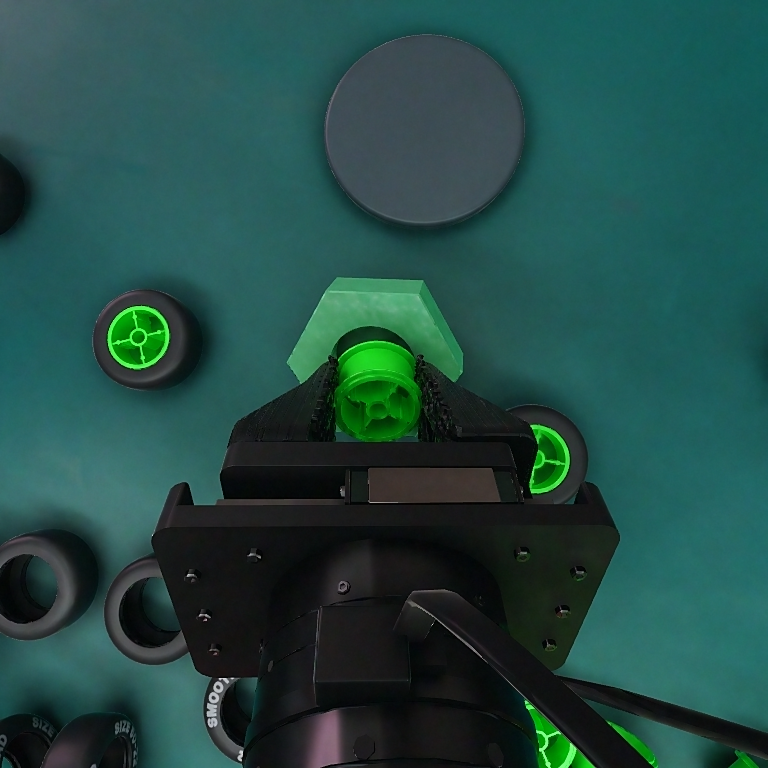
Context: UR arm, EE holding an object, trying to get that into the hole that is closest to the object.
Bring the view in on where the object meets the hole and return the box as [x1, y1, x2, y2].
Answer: [300, 280, 510, 490]
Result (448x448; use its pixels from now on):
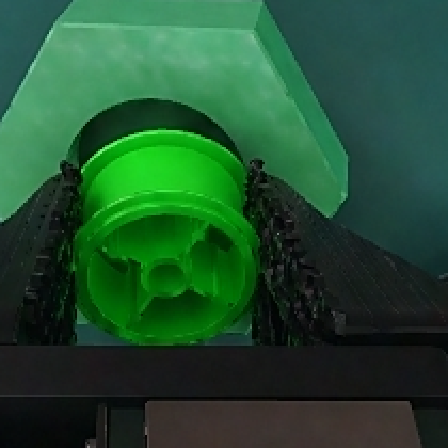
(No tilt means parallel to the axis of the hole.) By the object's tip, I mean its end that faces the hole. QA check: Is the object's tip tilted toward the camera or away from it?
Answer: The tip is tilted 8° toward the camera.
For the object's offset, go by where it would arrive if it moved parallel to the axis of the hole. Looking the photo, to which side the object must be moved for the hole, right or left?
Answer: Left
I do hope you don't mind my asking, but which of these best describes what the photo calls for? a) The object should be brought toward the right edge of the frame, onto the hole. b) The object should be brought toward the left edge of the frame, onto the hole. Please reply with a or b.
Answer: b
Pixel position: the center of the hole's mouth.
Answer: (154, 187)
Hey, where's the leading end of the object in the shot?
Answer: (162, 203)
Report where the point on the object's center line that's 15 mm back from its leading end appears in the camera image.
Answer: (165, 254)
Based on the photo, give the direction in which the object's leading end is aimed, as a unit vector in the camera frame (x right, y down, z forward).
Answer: [-0.04, -0.60, 0.80]
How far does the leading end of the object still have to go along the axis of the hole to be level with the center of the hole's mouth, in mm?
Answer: 7.3 mm
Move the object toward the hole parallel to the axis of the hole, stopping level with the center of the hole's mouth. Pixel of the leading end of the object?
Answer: (168, 188)
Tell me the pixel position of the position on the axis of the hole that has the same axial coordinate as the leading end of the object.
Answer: (148, 203)
